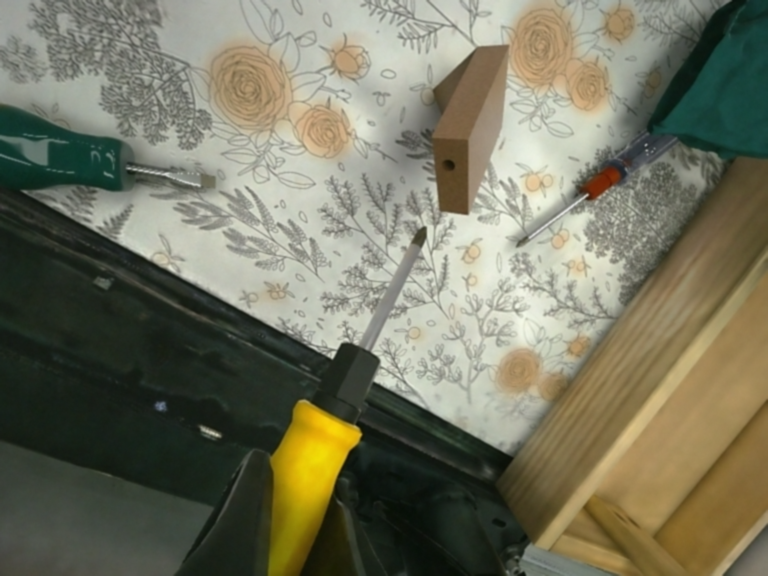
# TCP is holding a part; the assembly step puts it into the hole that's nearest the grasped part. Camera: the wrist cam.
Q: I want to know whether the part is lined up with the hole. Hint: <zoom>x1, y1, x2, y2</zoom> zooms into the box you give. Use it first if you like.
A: <zoom>350, 120, 530, 300</zoom>
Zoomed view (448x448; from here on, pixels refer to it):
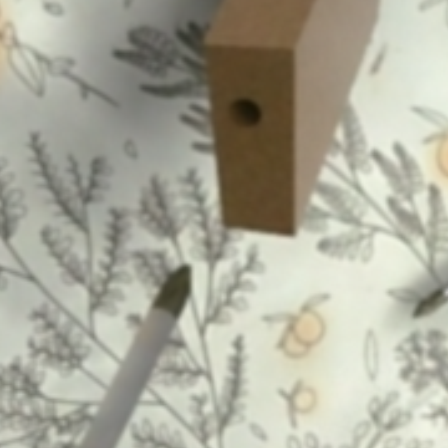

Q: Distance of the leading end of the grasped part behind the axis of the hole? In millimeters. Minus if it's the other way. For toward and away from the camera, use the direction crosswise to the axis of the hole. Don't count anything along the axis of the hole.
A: 0

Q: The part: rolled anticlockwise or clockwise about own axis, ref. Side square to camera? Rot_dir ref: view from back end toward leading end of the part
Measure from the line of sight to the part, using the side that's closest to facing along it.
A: anticlockwise

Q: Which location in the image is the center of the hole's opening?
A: (244, 113)

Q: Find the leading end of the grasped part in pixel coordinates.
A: (188, 265)

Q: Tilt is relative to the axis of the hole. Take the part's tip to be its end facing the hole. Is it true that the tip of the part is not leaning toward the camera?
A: No

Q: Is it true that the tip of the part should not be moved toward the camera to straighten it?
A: Yes

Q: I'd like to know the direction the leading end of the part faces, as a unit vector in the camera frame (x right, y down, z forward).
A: [0.43, -0.83, 0.37]

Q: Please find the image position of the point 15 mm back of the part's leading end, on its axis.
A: (142, 356)

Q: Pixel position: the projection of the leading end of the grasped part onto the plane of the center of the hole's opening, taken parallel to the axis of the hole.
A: (253, 117)
